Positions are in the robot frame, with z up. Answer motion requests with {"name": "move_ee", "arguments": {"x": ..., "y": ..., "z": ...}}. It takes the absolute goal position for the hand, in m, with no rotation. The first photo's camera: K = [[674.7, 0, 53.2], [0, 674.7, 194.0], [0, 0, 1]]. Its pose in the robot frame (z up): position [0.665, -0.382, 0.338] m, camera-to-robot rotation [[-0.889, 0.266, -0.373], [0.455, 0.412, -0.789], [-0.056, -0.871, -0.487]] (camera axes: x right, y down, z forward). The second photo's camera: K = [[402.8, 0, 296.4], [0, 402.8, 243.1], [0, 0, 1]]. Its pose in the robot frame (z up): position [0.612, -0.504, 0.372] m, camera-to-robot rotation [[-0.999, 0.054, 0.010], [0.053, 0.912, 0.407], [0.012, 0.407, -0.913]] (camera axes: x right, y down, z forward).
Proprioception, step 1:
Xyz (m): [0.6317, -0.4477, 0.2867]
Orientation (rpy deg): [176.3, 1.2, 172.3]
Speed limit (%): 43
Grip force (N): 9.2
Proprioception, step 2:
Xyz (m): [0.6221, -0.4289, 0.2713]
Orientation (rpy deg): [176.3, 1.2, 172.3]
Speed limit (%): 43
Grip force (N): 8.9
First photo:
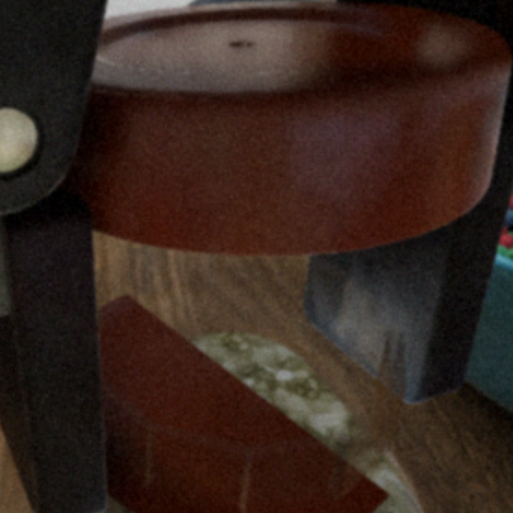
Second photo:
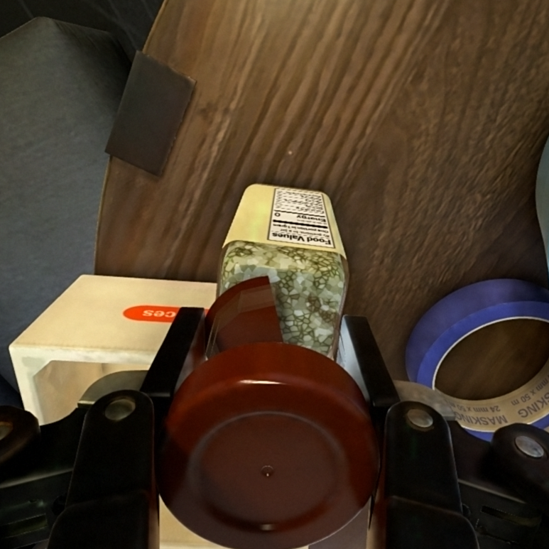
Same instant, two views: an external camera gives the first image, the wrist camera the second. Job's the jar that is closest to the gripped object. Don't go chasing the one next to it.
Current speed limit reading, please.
43%
